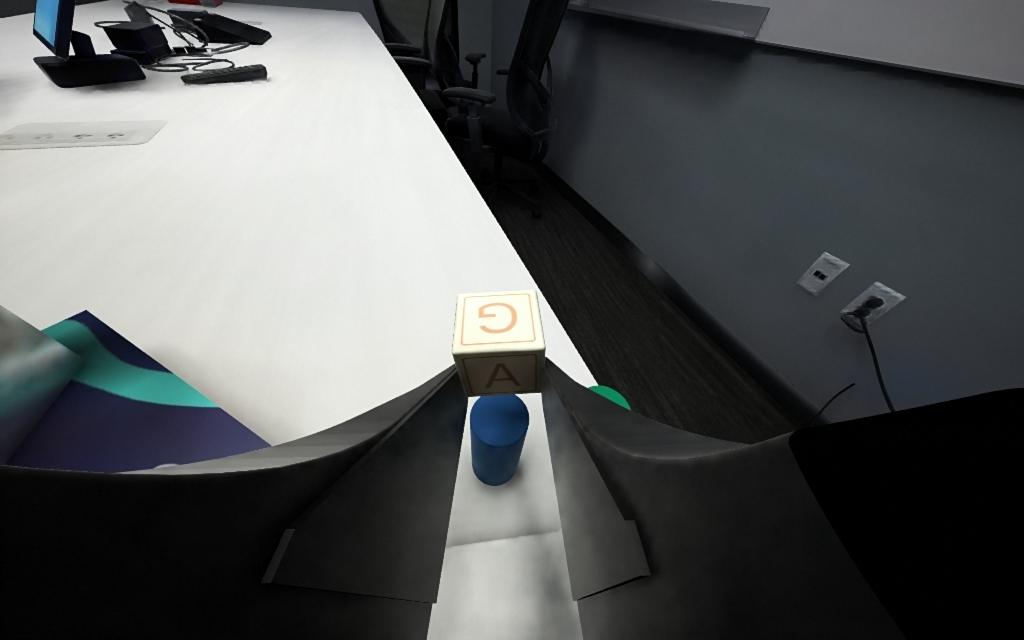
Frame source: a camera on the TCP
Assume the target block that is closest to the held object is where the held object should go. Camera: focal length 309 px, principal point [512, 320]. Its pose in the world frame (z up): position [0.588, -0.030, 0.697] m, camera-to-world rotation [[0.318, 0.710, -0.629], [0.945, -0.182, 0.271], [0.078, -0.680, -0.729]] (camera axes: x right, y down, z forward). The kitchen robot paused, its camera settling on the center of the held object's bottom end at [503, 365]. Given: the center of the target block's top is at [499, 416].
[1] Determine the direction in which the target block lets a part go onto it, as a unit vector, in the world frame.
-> [0.00, 0.00, -1.00]
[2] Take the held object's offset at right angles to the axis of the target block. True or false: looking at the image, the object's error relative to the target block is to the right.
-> False
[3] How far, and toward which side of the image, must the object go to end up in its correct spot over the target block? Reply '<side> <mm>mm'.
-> right 0.8mm
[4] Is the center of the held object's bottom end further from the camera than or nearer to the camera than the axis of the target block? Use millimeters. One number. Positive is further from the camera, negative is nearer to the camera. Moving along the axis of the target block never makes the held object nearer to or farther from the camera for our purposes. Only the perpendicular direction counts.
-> 6.0
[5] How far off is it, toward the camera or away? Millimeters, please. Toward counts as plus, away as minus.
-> -6.0 mm
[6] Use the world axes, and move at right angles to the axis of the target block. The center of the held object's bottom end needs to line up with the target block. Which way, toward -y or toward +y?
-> -y
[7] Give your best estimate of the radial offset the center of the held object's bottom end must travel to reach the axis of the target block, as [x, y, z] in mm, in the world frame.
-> [5.9, -1.6, 0.0]
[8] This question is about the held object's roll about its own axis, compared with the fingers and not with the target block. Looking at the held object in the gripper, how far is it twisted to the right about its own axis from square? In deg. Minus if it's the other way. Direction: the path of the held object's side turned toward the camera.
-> 2
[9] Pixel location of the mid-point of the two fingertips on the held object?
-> [501, 366]
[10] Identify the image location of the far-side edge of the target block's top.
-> [502, 389]
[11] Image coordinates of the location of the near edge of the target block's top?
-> [496, 446]
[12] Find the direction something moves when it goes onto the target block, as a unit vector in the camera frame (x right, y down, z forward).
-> [-0.08, 0.68, 0.73]
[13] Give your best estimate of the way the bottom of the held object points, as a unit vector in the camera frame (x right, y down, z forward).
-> [0.02, 0.67, 0.74]
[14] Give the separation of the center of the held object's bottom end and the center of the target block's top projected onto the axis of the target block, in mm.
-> 32.9 mm
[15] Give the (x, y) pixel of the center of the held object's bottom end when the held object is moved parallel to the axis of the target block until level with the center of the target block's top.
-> [499, 404]
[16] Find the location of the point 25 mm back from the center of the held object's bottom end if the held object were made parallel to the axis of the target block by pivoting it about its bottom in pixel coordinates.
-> [507, 325]
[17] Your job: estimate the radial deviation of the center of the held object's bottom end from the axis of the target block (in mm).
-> 6.1 mm
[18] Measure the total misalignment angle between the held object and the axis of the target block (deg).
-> 6 deg
